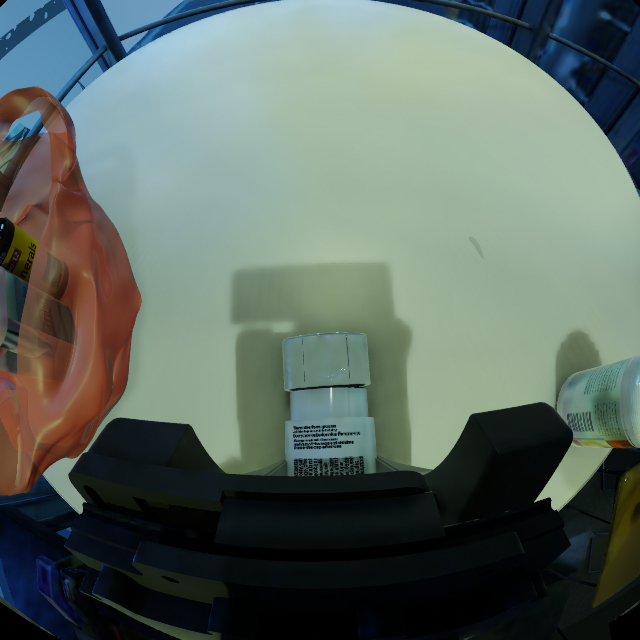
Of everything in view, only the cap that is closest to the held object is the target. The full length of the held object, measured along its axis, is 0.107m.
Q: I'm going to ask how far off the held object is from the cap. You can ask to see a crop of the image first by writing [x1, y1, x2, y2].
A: [240, 340, 390, 490]
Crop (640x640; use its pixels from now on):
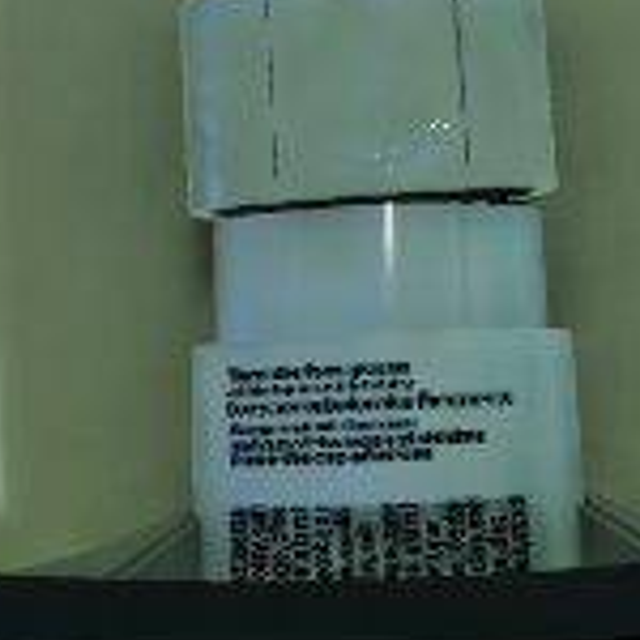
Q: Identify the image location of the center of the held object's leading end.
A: (378, 226)
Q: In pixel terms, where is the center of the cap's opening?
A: (374, 204)
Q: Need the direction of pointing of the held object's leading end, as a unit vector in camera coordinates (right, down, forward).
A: [-0.03, -0.90, 0.43]
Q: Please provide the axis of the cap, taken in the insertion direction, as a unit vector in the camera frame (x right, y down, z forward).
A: [-0.07, -0.95, 0.29]
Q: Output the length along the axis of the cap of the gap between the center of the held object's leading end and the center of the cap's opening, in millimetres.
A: 3 mm
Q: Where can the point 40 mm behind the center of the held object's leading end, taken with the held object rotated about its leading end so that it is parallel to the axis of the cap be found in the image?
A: (400, 544)
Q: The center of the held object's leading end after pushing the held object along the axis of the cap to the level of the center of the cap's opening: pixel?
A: (376, 203)
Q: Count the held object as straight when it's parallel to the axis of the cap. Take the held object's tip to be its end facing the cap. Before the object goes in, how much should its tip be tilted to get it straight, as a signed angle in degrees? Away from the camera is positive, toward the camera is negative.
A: -9°
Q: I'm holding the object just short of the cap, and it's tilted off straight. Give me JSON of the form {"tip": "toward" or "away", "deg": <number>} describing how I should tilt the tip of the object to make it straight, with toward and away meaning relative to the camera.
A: {"tip": "toward", "deg": 9}
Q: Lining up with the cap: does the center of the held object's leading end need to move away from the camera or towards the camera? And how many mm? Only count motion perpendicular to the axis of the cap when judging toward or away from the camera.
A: Unclear from this view: somewhere between 10 mm towards and 19 mm away. I'd look again from closer, or from another side.
